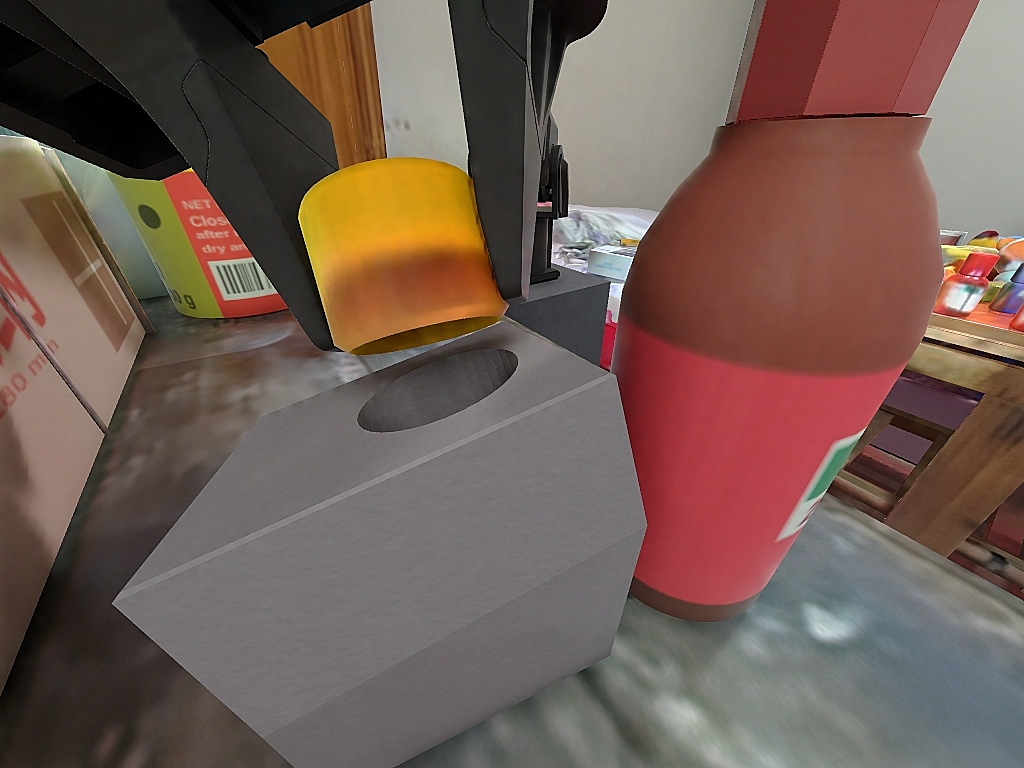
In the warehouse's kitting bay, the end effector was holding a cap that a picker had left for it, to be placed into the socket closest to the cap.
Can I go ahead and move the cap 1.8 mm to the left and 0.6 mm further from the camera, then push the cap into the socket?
Not yet. Tilt the cap's back end 8 degrees to the left and 19 degrees nearer to the camera, pivoting on its leading end. Then make that move, and slide it straight in.

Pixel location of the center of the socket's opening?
(438, 383)

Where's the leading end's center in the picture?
(428, 336)

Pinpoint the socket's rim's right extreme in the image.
(514, 353)

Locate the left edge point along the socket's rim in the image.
(357, 416)

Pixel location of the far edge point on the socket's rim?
(430, 362)

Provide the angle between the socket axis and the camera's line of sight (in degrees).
71 degrees

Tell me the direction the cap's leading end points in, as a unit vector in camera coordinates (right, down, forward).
[0.25, 0.97, 0.06]

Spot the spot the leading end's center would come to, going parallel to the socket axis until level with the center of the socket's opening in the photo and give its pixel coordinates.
(447, 381)
